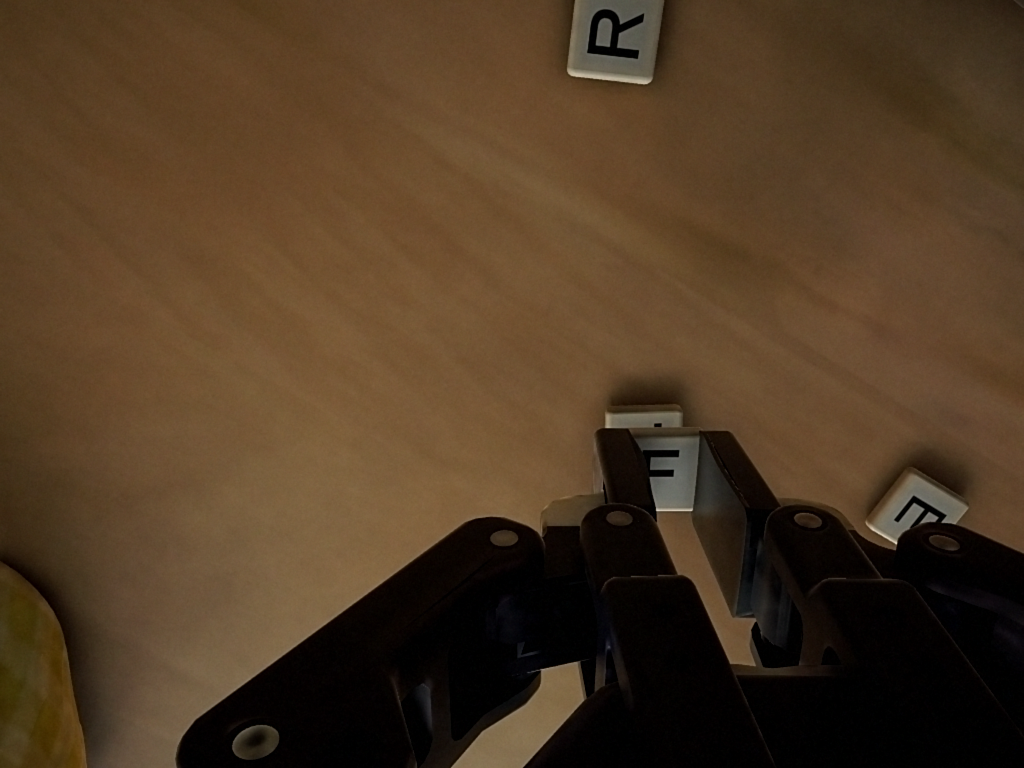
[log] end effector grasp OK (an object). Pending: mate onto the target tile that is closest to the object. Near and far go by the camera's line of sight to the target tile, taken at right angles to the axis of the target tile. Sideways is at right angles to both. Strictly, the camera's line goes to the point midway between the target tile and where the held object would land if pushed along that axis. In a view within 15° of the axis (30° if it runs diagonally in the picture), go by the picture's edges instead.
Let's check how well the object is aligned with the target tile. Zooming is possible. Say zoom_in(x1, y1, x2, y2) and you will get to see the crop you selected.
zoom_in(530, 320, 730, 520)
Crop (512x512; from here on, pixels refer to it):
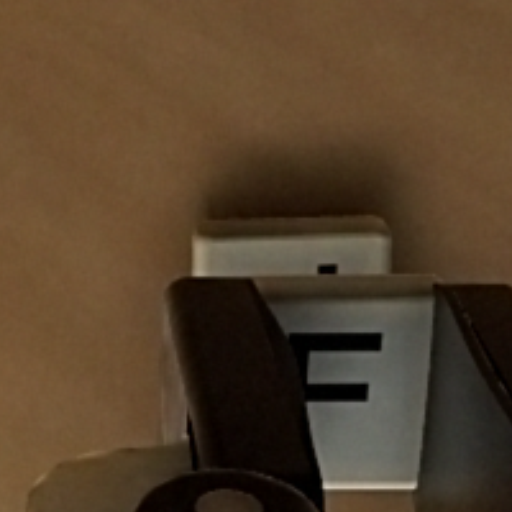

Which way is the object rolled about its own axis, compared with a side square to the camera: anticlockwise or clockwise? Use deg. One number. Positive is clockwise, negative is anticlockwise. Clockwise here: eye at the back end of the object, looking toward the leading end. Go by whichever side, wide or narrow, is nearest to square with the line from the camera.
+22

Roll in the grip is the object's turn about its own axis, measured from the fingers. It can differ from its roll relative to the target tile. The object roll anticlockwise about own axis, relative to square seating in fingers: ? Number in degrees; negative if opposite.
+1

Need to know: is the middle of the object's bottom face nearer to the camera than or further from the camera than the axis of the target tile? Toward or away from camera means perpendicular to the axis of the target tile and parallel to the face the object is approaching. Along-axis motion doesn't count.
Nearer

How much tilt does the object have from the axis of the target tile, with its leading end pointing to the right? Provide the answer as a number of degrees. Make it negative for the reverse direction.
+2

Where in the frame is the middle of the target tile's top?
[293, 320]

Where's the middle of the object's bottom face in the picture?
[324, 372]

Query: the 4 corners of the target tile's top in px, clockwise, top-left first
[196, 230], [395, 224], [389, 409], [195, 414]

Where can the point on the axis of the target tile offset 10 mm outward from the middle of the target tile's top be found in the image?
[311, 359]

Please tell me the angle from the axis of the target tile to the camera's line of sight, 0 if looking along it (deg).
23

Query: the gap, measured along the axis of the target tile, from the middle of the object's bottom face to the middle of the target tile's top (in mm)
23.4

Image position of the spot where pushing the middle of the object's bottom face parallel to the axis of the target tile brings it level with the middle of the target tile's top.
[281, 279]
